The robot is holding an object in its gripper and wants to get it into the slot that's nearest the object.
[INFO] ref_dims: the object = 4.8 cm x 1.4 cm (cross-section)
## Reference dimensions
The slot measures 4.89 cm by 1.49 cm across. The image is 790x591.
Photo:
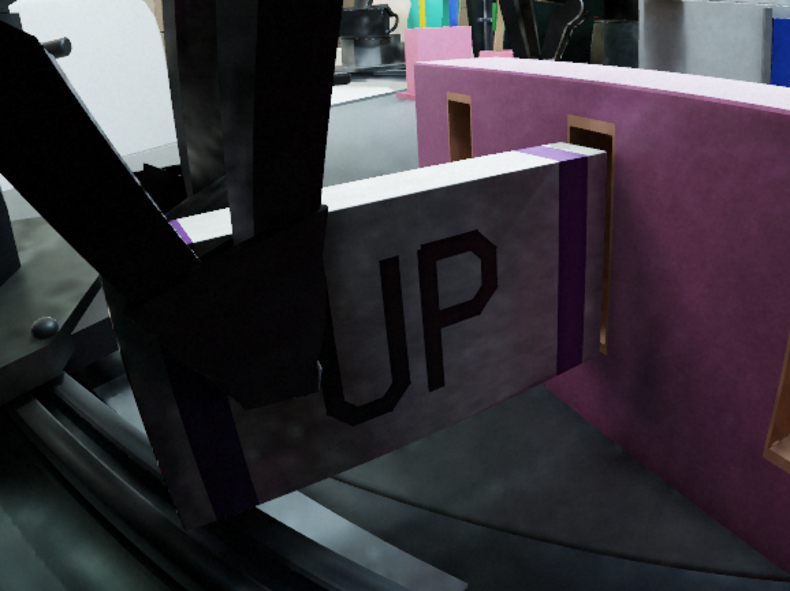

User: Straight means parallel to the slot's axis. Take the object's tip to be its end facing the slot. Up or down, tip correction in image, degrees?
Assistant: Down 3°
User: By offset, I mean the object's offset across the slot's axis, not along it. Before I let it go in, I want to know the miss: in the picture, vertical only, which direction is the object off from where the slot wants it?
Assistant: Down
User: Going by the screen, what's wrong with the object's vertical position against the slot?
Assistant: It's low
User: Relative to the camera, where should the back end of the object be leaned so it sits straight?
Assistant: Away from the camera
